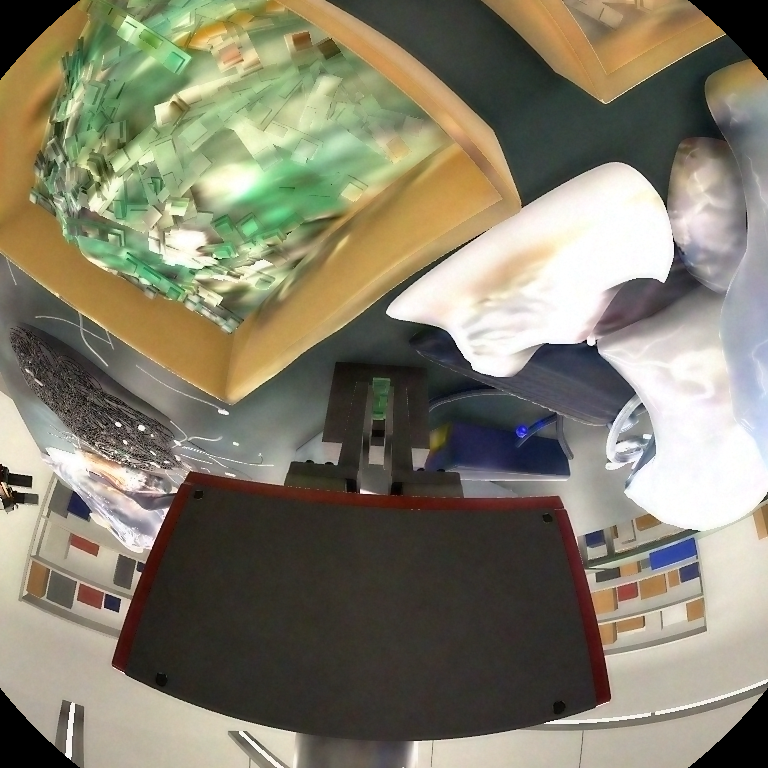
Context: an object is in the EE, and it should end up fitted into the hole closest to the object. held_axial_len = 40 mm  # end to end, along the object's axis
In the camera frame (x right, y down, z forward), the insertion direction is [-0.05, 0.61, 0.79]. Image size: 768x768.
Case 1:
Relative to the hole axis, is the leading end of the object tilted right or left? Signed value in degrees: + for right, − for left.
0
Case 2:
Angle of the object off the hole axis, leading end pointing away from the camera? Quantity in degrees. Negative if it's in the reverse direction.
3
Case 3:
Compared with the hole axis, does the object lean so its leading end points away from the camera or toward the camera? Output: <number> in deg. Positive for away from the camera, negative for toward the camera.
3
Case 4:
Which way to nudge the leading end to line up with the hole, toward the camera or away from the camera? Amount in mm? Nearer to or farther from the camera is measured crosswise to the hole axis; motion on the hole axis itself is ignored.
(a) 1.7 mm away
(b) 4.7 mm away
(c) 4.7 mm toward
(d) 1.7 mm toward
a
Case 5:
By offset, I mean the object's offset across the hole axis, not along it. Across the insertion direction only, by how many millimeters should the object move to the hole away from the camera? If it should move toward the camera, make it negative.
+1.7 mm
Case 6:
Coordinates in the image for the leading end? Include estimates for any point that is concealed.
[379, 418]
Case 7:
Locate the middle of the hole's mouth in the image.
[378, 433]
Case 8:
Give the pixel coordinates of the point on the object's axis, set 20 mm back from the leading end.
[380, 401]
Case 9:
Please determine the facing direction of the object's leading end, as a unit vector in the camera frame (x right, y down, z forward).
[-0.04, 0.57, 0.82]
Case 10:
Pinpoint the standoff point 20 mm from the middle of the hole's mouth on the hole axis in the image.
[379, 417]
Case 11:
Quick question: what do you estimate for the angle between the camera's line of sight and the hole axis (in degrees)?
29
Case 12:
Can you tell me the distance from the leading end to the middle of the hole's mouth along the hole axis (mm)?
21.2
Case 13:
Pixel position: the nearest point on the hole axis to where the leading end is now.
[379, 416]
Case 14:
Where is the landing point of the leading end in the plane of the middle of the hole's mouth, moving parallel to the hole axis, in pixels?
[378, 435]
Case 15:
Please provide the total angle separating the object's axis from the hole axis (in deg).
3
